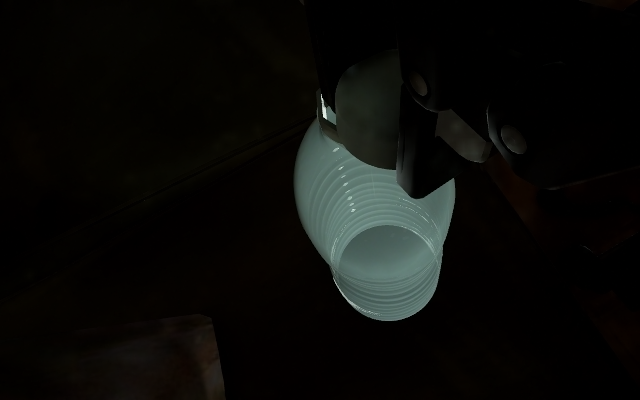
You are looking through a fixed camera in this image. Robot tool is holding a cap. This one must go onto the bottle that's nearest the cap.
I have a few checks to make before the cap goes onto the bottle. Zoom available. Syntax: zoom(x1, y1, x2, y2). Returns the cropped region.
zoom(250, 0, 550, 300)
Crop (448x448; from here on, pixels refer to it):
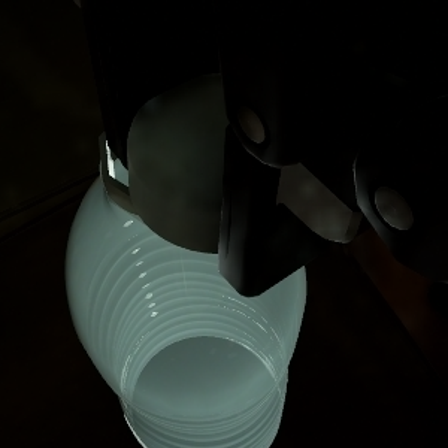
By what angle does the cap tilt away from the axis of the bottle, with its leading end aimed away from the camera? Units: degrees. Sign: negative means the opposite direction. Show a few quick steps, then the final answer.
If it were straight, the cap would be seen about 33° from end-on
It's seen about 40° from end-on
Its top leans 40 - 33 = 7° away from the camera, so its leading end points toward the camera
So: -7
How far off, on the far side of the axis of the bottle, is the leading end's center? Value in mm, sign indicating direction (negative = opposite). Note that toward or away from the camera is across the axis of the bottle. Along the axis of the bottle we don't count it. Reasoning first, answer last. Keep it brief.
Leading end at (214, 183), bottle at (160, 147)
Gap along the axis ≈ 5.0 mm
Pushed straight on, it lands at (215, 198)
Its miss has a component of 59.5 px toward the camera
Scale that way ≈ 4.59 px/mm
Offset = 59.5 / 4.59 = 13.0 mm
So: -13.0
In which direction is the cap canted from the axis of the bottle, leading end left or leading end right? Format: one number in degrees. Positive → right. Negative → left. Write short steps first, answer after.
Leading end at (214, 183)
10 mm back along its center line: (219, 142)
If it were straight, that would be at (212, 148)
The difference has a component of 7.9 px right
At about 6.38 px/mm, that's 7.9 / 6.38 = 1.2 mm
Its top leans asin(1.2 / 10) = 7° that way, so its leading end points left
So: -7
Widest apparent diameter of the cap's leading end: 174 px
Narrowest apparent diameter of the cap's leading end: 134 px
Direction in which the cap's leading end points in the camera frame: [0.06, 0.51, 0.86]
